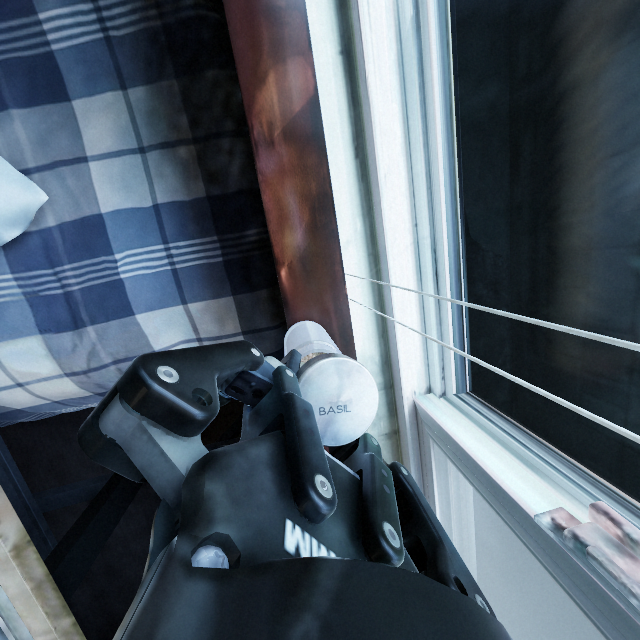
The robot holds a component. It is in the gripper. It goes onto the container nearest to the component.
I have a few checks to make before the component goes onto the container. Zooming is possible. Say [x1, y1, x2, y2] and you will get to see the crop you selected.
[200, 300, 360, 460]
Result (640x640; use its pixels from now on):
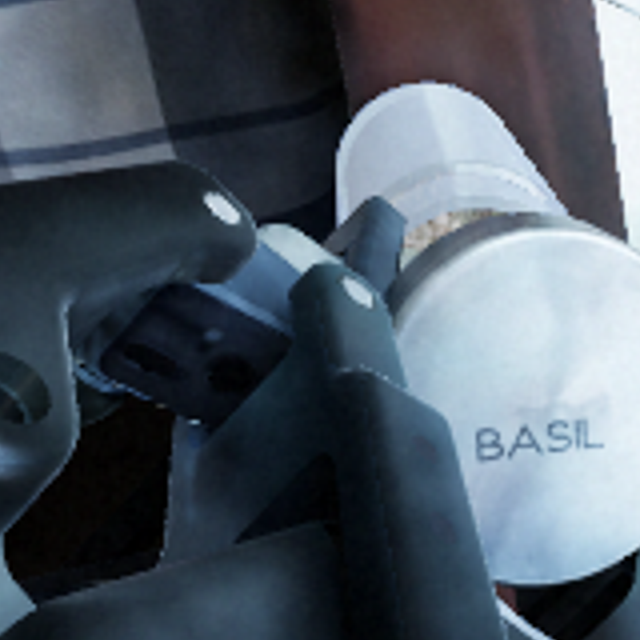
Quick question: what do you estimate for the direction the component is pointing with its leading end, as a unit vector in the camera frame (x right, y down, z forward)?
[-0.21, -0.02, 0.98]
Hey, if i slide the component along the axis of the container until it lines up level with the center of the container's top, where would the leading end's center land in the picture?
[485, 285]
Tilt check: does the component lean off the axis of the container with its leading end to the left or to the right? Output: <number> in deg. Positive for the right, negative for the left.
-7.3
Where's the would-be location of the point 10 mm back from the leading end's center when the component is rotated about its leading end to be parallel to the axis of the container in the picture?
[534, 414]
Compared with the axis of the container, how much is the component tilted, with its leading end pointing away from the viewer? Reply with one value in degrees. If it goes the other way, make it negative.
+8.0
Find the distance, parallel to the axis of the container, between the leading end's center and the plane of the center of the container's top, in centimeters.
3.19 cm
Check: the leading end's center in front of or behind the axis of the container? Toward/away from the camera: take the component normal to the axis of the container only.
in front
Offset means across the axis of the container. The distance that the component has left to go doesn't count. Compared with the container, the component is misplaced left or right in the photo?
Right
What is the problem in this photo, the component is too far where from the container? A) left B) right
B
